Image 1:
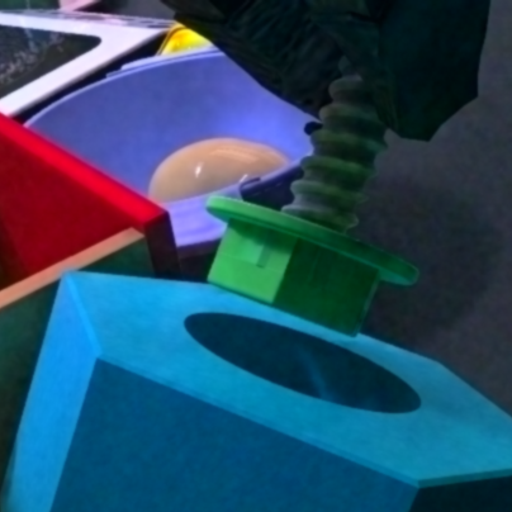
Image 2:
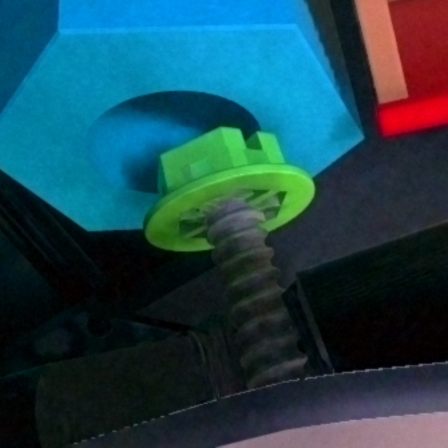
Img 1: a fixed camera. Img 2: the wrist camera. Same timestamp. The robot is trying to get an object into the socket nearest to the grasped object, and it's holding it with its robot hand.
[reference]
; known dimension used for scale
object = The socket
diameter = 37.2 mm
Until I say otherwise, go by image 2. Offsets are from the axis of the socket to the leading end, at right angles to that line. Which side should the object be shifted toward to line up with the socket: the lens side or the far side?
the far side

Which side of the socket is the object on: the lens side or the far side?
the lens side

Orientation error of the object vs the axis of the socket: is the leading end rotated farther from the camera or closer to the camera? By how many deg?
closer, 7 degrees

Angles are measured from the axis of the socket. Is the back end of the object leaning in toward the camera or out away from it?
away

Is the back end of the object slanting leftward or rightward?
It slants rightward.

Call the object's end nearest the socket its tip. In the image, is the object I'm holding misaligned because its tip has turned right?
No
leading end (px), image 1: (282, 311)
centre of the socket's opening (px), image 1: (300, 358)
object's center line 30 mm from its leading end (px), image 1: (354, 129)
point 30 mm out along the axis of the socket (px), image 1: (372, 166)
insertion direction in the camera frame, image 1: [-0.28, 0.91, 0.30]
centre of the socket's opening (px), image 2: (173, 147)
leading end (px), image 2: (213, 158)
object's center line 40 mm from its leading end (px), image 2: (271, 353)
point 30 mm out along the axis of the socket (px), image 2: (182, 280)
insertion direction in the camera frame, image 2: [-0.07, -0.80, 0.59]
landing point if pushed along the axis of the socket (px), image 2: (211, 140)
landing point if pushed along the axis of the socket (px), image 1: (272, 338)
